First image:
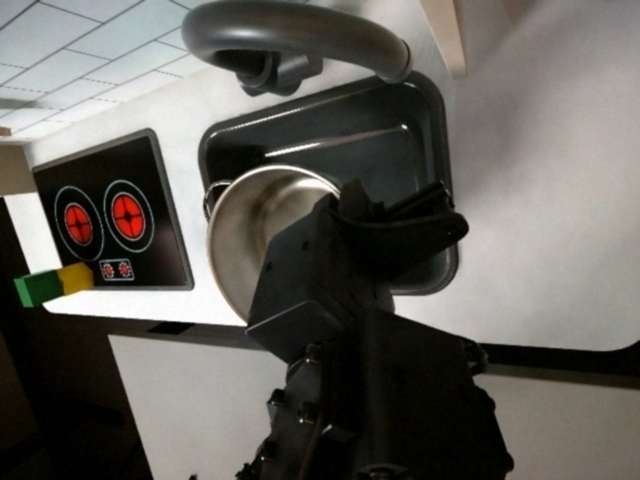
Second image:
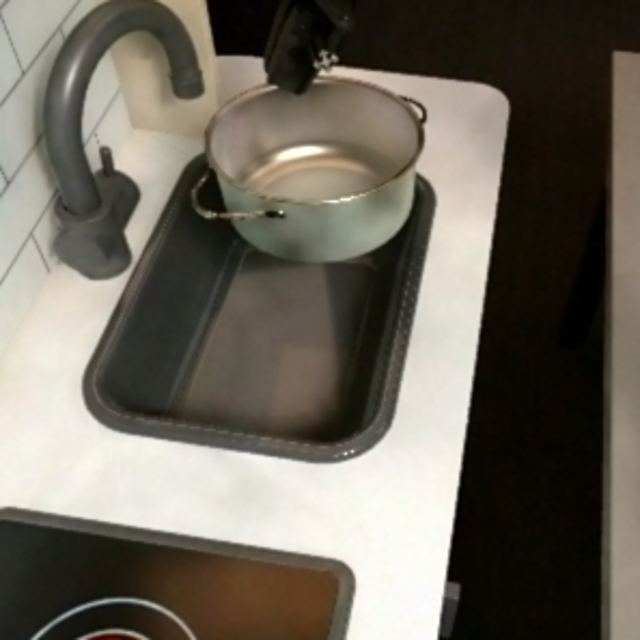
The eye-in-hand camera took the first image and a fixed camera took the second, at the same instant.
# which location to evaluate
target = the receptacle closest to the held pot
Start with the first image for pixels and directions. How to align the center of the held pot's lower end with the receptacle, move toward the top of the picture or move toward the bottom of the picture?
up
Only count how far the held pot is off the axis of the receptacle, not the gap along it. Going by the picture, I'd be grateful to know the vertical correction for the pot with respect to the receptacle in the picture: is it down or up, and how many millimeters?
Up, 31.1 mm
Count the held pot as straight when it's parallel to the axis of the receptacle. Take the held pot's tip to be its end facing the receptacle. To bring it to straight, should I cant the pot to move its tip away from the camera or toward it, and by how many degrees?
Tip toward the camera, 4°
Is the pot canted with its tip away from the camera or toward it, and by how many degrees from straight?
Tip away from the camera, 4°
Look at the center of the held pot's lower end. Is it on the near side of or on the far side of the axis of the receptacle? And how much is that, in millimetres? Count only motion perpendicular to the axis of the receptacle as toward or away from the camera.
near side, 13.8 mm
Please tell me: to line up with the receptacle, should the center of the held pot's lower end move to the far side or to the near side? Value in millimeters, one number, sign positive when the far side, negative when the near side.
13.8
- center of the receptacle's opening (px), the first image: (308, 203)
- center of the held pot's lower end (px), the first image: (313, 241)
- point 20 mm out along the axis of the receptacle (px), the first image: (297, 207)
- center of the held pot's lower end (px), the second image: (321, 209)
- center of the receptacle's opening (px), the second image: (275, 277)
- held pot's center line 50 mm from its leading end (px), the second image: (315, 136)
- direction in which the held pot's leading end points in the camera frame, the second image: [-0.02, 0.64, 0.77]
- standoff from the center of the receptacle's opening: 41.6 mm
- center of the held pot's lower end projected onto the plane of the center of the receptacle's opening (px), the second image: (324, 258)
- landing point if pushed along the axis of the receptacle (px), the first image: (334, 230)
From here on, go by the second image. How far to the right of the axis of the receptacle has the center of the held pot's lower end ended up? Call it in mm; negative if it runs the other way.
31.6
